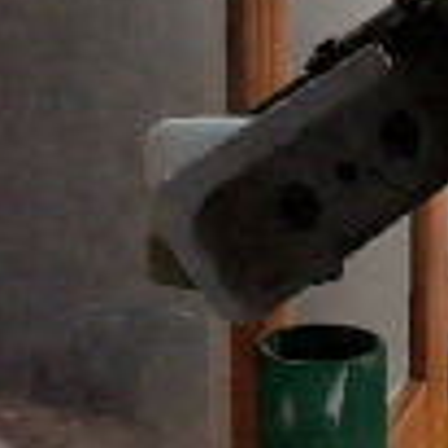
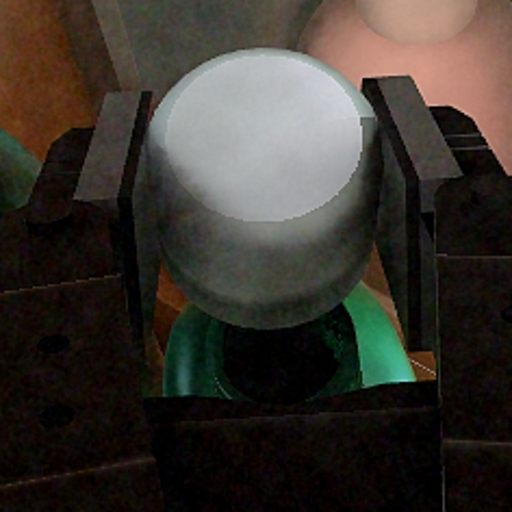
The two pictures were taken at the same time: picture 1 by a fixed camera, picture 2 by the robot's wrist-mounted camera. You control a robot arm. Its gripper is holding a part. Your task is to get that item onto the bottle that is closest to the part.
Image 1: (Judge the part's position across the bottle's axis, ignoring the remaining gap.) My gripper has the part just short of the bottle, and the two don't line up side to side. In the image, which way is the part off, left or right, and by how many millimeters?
Left, 11.9 mm
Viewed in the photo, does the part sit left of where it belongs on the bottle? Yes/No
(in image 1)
Yes
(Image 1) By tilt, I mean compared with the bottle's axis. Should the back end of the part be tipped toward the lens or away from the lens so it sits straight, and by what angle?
Toward the lens, 5.1°
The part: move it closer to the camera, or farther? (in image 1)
Farther
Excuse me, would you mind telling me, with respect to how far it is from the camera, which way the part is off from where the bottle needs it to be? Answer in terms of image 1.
Too near the camera
